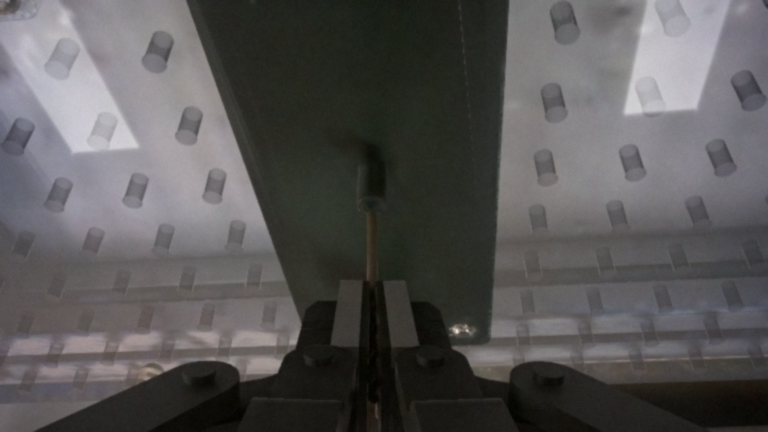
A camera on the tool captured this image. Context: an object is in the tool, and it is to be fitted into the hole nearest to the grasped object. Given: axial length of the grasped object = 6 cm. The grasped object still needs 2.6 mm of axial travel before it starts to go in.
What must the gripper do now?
Tilt the object's rear end 13 degrees away from the camera, pivoting on its leading end. Then slide it straight in.
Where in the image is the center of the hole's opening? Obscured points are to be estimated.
(371, 206)
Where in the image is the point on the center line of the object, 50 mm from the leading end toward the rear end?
(372, 362)
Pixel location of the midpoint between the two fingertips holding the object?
(373, 332)
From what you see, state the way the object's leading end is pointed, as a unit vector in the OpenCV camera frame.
[-0.02, -0.60, 0.80]
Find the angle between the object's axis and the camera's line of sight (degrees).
37 degrees
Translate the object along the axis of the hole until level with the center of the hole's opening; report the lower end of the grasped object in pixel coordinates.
(372, 206)
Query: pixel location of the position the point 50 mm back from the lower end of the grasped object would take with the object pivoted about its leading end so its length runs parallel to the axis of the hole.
(366, 392)
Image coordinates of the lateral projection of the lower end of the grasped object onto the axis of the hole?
(371, 214)
